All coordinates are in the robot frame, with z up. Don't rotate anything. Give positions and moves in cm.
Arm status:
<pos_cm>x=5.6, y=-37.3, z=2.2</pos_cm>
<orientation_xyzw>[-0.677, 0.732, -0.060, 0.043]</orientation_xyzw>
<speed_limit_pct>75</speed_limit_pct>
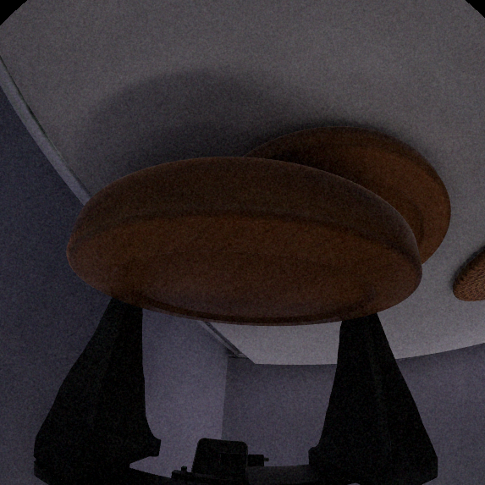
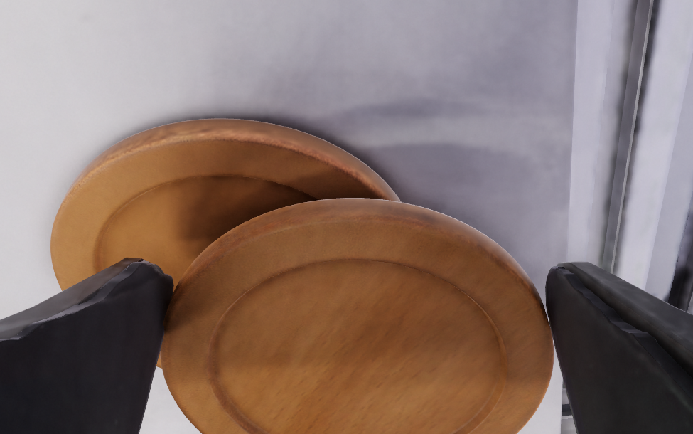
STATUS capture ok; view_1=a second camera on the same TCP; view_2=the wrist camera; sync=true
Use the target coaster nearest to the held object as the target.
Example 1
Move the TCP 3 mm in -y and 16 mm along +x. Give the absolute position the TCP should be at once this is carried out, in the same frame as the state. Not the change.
x=7.2, y=-37.6, z=2.2
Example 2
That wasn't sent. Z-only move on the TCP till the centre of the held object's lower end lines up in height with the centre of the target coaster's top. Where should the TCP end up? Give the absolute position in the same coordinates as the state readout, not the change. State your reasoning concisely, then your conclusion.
Now at x=5.6, y=-37.3, z=2.2
Move by x=0.0, y=0.0, z=-1.6
x: 5.6 + 0.0 = 5.6
y: -37.3 + 0.0 = -37.3
z: 2.2 - 1.6 = 0.6
Answer: x=5.6, y=-37.3, z=0.6
